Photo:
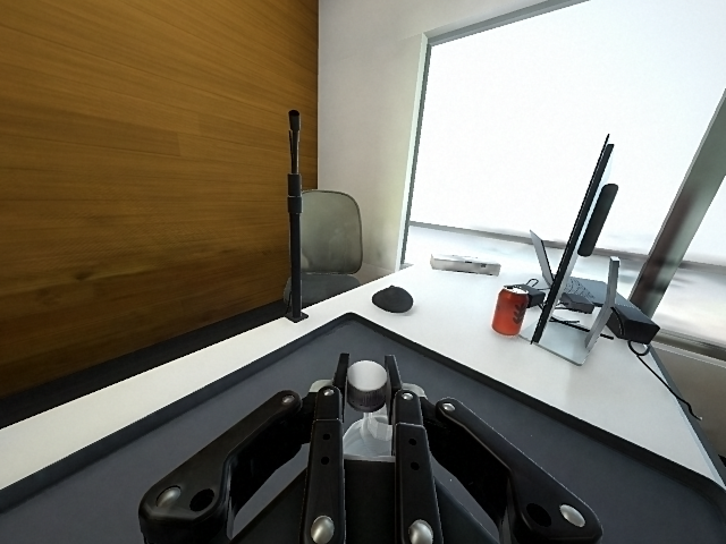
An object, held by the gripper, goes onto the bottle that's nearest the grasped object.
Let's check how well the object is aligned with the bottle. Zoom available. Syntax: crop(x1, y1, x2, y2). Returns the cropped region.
crop(290, 360, 430, 500)
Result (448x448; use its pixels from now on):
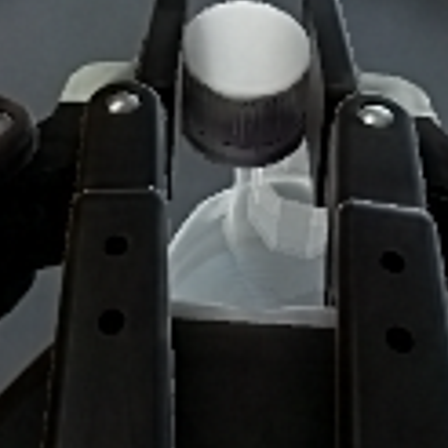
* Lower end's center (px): (241, 109)

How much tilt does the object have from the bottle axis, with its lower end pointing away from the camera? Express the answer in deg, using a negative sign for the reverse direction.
1

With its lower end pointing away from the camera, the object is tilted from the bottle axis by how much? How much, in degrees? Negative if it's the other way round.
1
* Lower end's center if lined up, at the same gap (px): (310, 103)
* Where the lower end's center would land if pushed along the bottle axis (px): (236, 171)
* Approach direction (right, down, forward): [-0.07, 0.94, 0.32]

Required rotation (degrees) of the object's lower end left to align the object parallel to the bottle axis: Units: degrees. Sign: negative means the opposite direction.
1
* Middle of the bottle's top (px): (302, 164)
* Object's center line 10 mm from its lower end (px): (244, 70)
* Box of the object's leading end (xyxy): [172, 57, 310, 171]

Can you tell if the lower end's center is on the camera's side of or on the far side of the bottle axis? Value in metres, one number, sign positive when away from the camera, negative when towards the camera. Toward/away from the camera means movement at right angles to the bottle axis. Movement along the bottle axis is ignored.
-0.0043
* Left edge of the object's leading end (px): (174, 99)

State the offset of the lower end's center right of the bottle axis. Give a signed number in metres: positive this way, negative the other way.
-0.0134

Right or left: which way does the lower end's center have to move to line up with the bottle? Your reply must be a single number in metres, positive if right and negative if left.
0.0134
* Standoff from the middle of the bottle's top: 0.0164 m
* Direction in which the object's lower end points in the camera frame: [-0.05, 0.94, 0.34]
